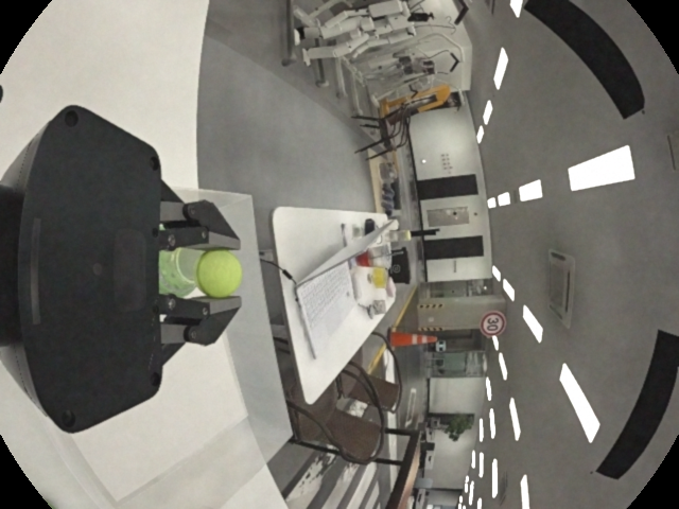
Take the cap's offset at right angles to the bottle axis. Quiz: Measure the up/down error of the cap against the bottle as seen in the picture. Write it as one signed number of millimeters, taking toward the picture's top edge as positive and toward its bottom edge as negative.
-8.7 mm

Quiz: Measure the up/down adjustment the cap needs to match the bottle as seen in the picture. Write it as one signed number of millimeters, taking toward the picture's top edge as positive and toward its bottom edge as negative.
+8.7 mm

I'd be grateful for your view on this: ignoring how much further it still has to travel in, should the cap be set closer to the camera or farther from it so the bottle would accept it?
closer

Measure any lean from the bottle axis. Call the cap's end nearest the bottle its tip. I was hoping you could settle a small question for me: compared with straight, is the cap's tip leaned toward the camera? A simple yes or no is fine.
No

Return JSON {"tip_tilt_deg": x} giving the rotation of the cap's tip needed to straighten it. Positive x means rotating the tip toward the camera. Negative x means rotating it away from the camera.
{"tip_tilt_deg": 24}

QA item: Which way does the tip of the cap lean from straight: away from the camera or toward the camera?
The tip leans 24° away from the camera.
